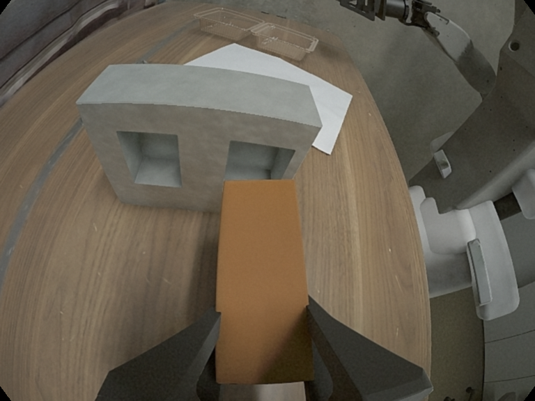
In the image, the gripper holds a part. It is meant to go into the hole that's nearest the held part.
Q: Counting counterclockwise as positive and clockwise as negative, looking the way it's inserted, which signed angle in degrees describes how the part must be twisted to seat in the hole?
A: -14°
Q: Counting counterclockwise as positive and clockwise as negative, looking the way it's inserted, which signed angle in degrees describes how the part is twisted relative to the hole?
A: 14°
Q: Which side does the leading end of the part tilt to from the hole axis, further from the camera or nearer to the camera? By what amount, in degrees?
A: Further, 3°
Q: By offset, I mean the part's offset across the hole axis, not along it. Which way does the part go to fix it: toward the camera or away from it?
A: Toward the camera, 5.1 mm.
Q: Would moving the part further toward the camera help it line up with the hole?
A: Yes
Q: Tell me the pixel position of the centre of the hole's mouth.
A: (254, 172)
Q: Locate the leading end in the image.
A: (259, 205)
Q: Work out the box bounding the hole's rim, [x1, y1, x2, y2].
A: [221, 140, 296, 196]
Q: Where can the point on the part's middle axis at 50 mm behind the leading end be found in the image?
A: (262, 283)
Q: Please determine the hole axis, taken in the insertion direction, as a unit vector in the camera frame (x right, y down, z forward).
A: [-0.04, -0.86, 0.52]
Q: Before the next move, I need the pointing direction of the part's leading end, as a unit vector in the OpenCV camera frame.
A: [-0.04, -0.83, 0.56]
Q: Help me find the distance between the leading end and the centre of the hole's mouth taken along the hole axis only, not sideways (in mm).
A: 22.2 mm
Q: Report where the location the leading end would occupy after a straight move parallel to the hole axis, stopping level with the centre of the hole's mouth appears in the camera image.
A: (259, 177)
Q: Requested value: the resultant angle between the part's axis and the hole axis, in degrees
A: 3°
